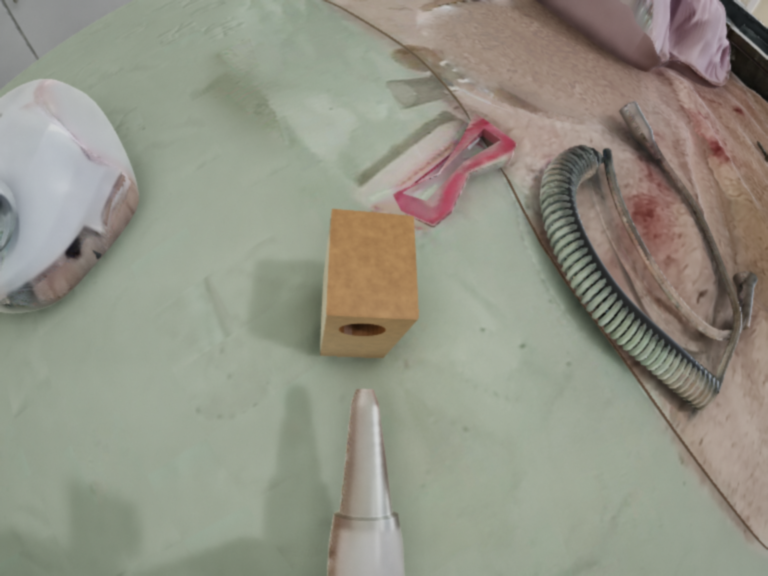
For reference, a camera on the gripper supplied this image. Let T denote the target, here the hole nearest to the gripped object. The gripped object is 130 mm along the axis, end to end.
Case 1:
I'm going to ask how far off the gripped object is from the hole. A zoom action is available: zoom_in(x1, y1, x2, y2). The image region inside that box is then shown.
zoom_in(280, 230, 570, 520)
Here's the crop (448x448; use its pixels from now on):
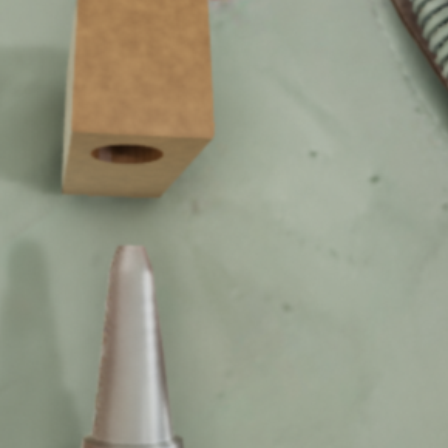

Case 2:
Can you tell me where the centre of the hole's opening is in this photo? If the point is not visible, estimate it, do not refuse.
(127, 154)

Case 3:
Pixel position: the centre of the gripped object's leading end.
(130, 246)

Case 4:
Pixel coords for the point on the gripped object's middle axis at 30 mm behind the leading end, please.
(130, 410)

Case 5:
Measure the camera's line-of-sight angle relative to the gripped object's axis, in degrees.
83°

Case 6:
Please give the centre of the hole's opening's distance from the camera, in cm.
11.1 cm

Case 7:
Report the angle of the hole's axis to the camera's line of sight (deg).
74°

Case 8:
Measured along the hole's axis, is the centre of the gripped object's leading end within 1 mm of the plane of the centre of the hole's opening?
no

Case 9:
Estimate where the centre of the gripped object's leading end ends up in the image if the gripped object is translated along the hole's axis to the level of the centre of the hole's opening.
(131, 158)

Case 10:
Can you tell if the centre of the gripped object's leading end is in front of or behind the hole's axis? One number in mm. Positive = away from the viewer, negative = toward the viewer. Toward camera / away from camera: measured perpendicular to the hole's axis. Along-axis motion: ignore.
3

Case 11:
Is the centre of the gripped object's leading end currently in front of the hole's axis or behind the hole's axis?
behind

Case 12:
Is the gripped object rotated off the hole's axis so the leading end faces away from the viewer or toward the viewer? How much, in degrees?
toward, 1°
